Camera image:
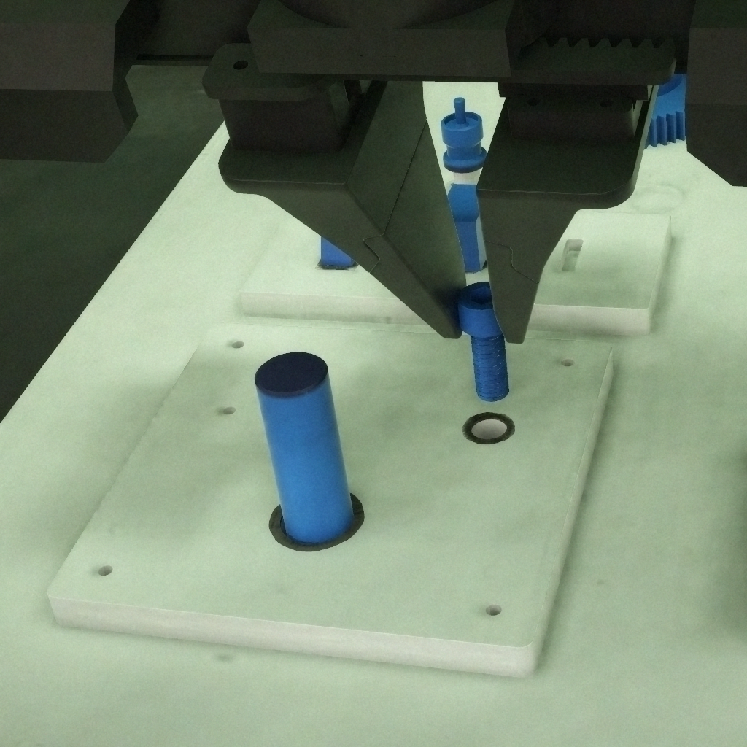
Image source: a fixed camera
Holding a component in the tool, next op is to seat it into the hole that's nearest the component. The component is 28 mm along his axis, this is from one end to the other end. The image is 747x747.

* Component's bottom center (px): (492, 391)
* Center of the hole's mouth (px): (488, 427)
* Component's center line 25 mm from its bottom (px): (484, 305)
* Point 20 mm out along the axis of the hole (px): (481, 360)
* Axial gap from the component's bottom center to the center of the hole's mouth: 8.1 mm
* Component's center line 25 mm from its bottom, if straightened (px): (483, 305)
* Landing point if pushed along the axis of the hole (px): (495, 418)
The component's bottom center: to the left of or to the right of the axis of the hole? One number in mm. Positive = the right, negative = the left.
+1.8
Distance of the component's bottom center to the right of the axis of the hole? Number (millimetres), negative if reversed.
+1.8
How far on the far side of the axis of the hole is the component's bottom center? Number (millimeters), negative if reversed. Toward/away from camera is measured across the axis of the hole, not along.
+3.5
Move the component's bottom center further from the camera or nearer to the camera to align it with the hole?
Nearer
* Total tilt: 0°
